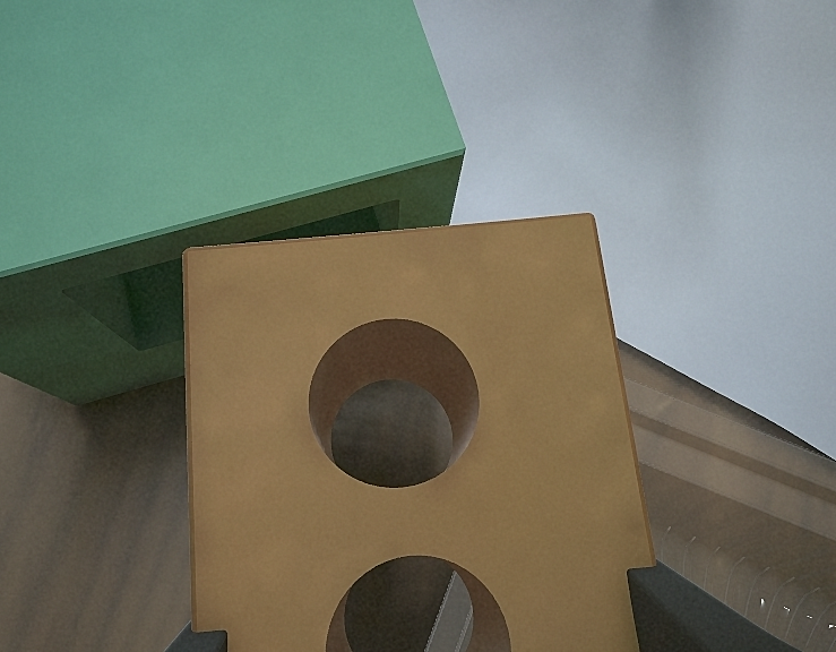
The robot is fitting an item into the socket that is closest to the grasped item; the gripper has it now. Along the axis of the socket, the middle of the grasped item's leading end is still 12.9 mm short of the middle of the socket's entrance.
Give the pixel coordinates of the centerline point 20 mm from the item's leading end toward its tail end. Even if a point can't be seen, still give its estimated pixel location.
(402, 406)

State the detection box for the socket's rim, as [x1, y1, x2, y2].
[59, 198, 399, 351]

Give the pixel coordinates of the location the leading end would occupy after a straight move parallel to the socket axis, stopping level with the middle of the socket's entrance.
(365, 201)

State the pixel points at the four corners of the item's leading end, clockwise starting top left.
(180, 245), (595, 209), (538, 298), (236, 326)

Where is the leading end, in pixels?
(389, 276)

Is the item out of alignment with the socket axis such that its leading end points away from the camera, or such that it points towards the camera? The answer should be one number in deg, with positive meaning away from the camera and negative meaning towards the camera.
0

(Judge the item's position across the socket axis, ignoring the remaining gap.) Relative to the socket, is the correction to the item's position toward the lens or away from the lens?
Away from the lens

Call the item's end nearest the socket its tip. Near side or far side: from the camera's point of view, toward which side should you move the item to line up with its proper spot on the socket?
Far side

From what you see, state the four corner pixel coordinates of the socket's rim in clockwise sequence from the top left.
(59, 290), (399, 198), (395, 279), (138, 351)

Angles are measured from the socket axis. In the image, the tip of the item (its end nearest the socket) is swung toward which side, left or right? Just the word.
right

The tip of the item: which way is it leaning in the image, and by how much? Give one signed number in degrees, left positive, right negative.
-11°

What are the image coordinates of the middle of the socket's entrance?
(253, 284)
